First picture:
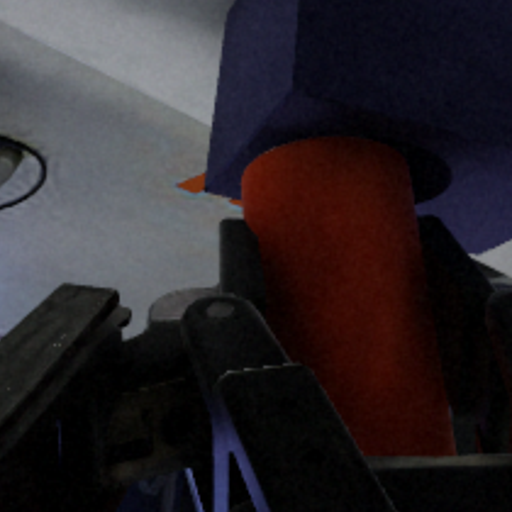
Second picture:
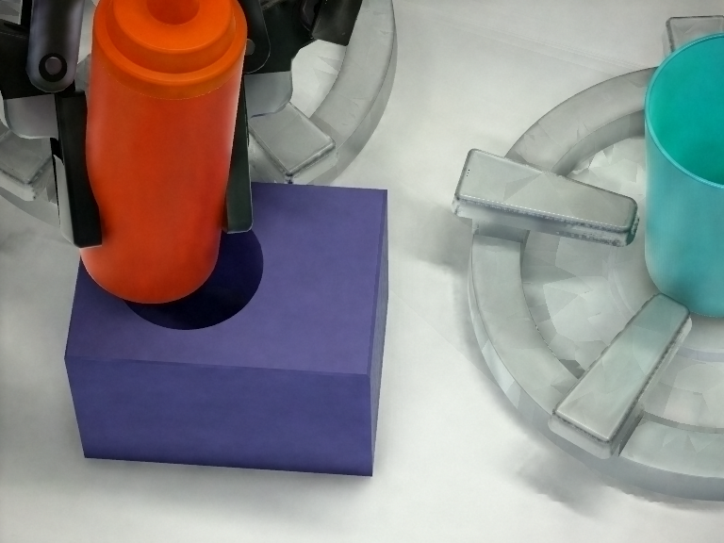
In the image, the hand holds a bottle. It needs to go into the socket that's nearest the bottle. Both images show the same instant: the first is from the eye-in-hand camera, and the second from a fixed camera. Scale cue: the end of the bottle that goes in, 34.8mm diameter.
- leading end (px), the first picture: (323, 172)
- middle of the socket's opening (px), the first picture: (362, 176)
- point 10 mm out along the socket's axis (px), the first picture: (361, 219)
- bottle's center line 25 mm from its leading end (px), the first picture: (336, 289)
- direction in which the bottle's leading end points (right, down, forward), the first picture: [-0.03, -0.85, 0.53]
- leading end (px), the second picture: (148, 248)
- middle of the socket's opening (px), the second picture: (188, 265)
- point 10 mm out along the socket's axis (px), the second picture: (185, 243)
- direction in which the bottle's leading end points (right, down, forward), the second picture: [-0.12, 0.58, 0.81]
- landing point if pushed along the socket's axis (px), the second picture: (149, 254)
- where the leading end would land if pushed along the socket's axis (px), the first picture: (324, 161)
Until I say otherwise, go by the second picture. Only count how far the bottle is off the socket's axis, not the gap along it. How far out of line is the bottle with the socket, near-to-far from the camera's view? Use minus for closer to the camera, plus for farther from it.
+4.7 mm
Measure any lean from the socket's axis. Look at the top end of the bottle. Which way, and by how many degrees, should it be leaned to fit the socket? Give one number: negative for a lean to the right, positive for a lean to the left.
+8°
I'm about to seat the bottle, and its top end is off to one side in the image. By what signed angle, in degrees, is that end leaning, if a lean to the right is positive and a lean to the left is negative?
8°
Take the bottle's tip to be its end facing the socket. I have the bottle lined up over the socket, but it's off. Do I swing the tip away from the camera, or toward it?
Away from the camera.
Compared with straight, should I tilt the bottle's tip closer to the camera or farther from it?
Farther from the camera.
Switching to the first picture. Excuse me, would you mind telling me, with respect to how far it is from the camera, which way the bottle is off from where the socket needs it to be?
Too near the camera
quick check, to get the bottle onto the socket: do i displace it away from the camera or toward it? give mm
away from the camera, 6.4 mm
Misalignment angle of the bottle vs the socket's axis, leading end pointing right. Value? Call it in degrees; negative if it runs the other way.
-8
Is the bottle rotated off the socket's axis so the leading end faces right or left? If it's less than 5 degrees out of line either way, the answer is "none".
left
